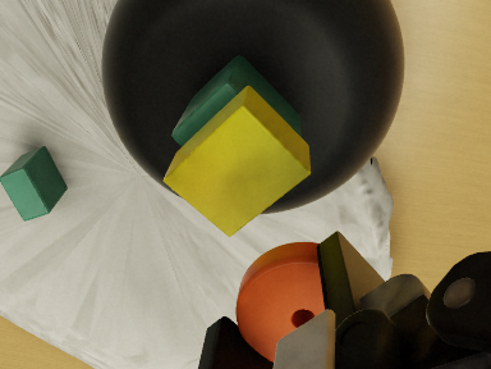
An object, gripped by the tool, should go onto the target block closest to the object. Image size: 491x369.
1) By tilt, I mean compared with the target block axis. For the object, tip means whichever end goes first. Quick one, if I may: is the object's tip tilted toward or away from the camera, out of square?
Away
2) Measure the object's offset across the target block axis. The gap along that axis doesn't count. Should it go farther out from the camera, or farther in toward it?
Farther in toward the camera, 22.0 mm.
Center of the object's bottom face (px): [302, 296]
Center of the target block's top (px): [235, 177]
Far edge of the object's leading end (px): [296, 345]
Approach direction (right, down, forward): [0.02, -0.59, 0.80]
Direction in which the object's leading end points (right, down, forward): [0.03, -0.44, 0.90]
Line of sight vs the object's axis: 33°
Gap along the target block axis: 26.0 mm
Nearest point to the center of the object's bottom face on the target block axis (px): [224, 226]
